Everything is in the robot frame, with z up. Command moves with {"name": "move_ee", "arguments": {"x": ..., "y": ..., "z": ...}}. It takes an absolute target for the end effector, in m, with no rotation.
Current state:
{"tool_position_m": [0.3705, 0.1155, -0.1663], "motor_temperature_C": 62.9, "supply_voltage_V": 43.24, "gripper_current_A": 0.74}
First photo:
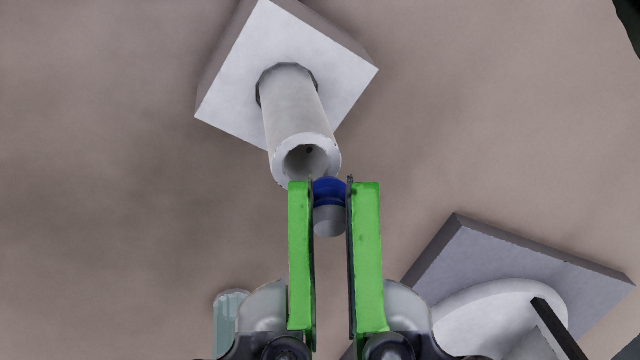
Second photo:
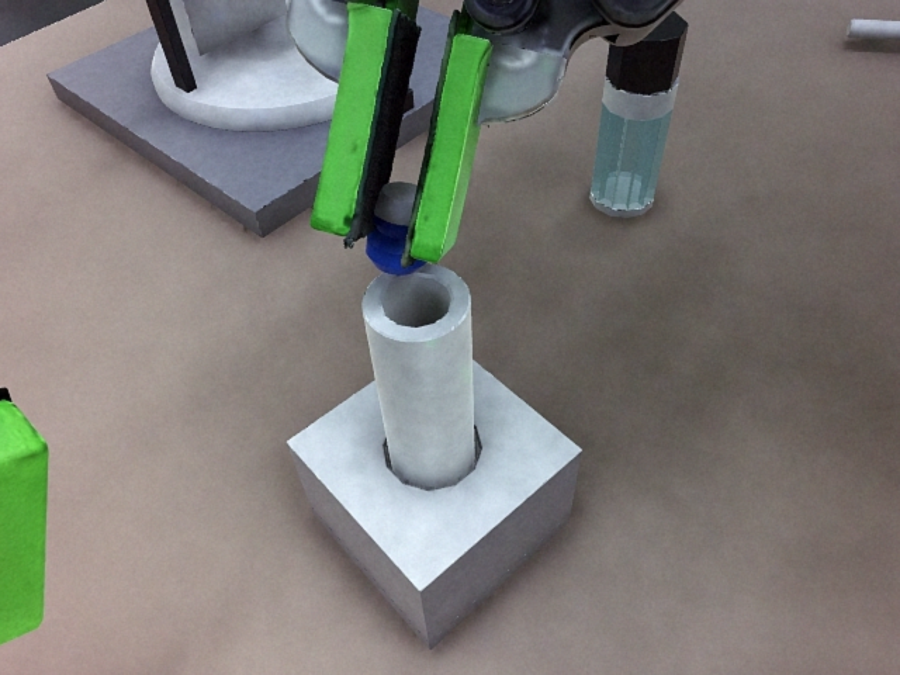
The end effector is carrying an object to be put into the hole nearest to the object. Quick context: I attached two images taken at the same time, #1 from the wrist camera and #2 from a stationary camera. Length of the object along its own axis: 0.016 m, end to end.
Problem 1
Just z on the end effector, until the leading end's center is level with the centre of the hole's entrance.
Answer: {"name": "move_ee", "arguments": {"x": 0.3705, "y": 0.1155, "z": -0.1685}}
